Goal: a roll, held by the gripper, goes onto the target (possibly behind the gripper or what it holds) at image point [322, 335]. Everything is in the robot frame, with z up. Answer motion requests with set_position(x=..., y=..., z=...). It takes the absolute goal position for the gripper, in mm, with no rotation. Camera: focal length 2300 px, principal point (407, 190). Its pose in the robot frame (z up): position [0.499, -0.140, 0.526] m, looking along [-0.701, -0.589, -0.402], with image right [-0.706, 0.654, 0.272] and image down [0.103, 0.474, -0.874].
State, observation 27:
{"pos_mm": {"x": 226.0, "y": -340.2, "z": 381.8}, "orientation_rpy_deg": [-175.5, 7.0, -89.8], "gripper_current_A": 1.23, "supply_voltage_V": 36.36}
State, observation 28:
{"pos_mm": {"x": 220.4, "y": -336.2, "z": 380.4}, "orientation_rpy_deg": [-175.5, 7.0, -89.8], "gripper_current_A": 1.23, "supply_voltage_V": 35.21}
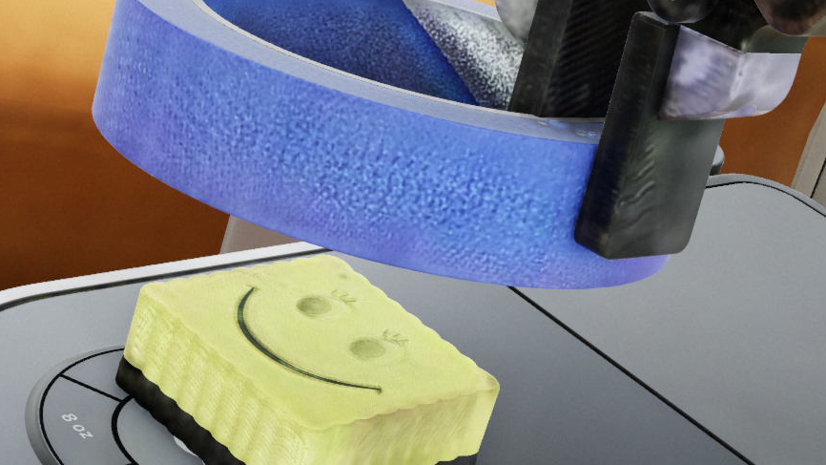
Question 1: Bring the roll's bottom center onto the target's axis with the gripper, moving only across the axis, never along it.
set_position(x=217.9, y=-341.1, z=380.4)

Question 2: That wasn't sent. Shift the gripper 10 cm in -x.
set_position(x=120.4, y=-336.2, z=380.4)
